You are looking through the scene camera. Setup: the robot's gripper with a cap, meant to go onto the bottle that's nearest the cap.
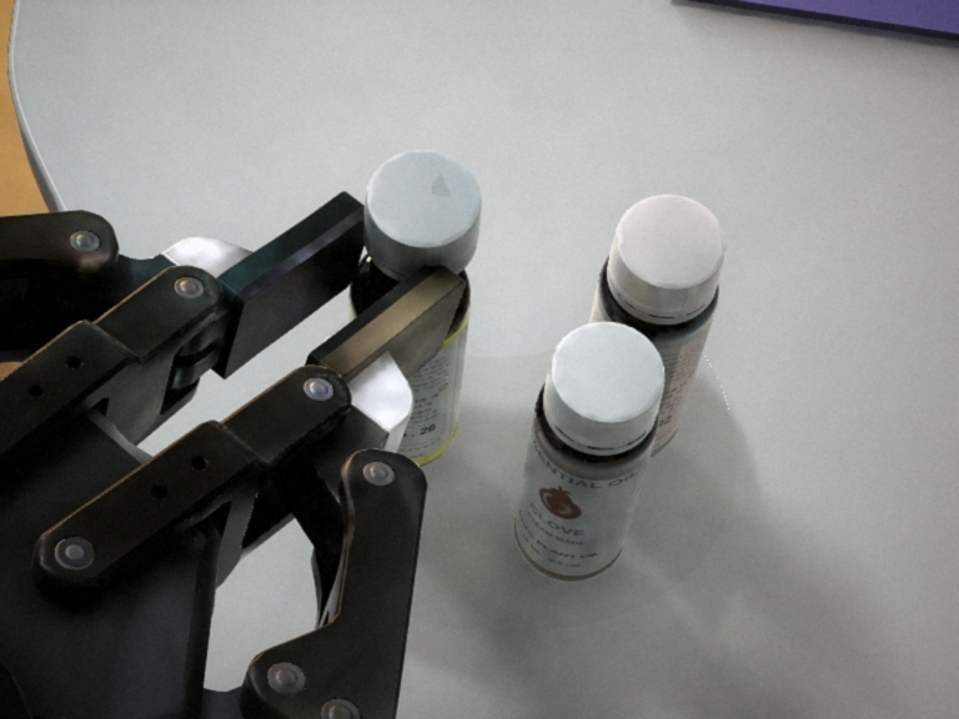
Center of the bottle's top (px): (411, 267)
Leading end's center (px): (420, 235)
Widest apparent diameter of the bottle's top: 85 px
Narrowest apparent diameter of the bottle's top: 73 px
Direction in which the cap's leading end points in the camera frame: [-0.07, 0.44, 0.89]
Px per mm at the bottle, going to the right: 5.3
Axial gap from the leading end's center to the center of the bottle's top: 9.3 mm
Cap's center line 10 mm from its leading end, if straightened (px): (422, 207)
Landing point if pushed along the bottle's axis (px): (419, 259)
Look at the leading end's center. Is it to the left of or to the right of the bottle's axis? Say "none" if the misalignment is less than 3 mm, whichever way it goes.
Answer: none
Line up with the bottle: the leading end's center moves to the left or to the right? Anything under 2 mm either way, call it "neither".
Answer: neither
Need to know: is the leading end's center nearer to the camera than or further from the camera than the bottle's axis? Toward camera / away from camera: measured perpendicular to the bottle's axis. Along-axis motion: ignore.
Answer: Further
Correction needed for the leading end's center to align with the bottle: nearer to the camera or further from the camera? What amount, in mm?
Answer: 1.7 mm nearer
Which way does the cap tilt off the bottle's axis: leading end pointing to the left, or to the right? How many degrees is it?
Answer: 1 degree left
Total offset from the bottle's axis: 2.1 mm
